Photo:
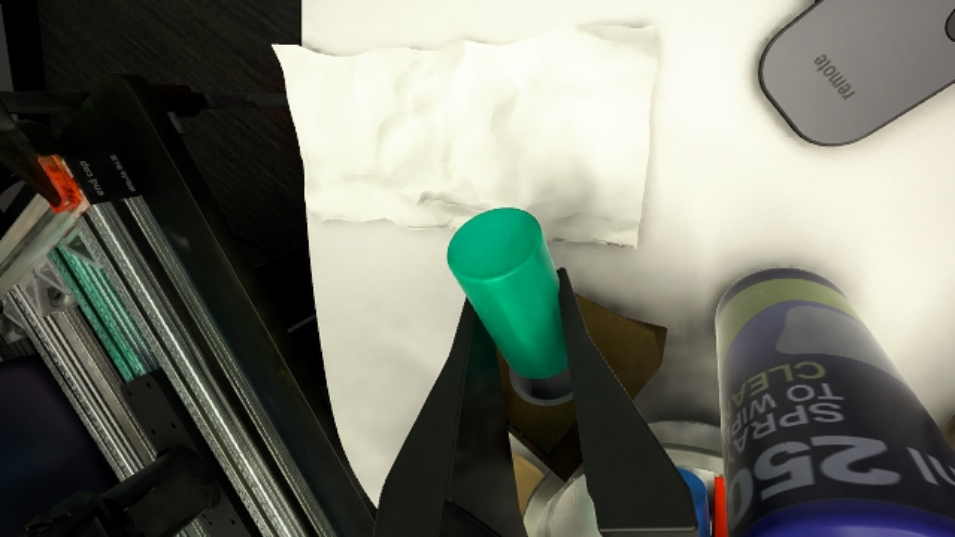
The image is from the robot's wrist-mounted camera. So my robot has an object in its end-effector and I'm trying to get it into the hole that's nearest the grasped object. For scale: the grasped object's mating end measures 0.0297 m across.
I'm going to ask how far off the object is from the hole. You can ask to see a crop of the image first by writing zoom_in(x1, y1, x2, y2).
zoom_in(400, 180, 710, 490)
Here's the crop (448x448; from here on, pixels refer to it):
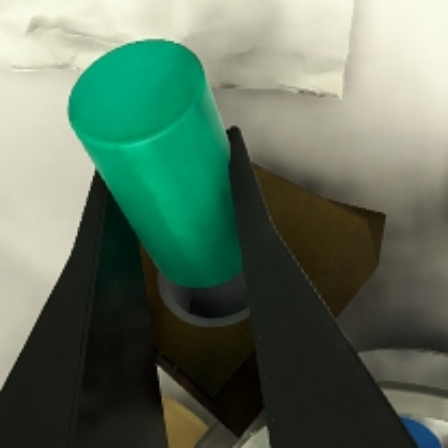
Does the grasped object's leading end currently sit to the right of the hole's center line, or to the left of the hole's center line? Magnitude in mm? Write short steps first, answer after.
Leading end at (203, 238), hole at (217, 268)
Gap along the axis ≈ 14.6 mm
Pushed straight in, it lands at (218, 267)
Its miss has a component of 1.8 px right
Scale that way ≈ 3.56 px/mm
Offset = 1.8 / 3.56 = 0.5 mm
Answer: 0.5 mm right
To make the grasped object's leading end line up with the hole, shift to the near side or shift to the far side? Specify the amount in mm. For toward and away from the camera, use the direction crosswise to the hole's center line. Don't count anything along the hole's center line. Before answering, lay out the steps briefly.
Leading end at (203, 238), hole at (217, 268)
Gap along the axis ≈ 14.6 mm
Pushed straight in, it lands at (218, 267)
Its miss has a component of 0.5 px to the far side
Scale that way ≈ 3.0 px/mm
Offset = 0.5 / 3.0 = 0.2 mm
Answer: 0.2 mm to the near side
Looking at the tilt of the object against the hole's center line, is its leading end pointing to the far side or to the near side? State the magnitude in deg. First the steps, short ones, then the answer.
Leading end at (203, 238)
50 mm back along its center line: (146, 119)
If it were straight, that would be at (137, 109)
The difference has a component of 12.2 px to the near side
At about 2.98 px/mm, that's 12.2 / 2.98 = 4.1 mm
Its tail end leans asin(4.1 / 50) = 5° that way, so its leading end points to the far side
Answer: 5 degrees to the far side
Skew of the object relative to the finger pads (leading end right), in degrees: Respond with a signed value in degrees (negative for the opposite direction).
0
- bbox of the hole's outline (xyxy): [166, 223, 271, 318]
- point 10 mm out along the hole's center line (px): (207, 249)
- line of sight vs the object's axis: 33 degrees
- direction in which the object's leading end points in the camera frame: [0.34, 0.62, 0.70]
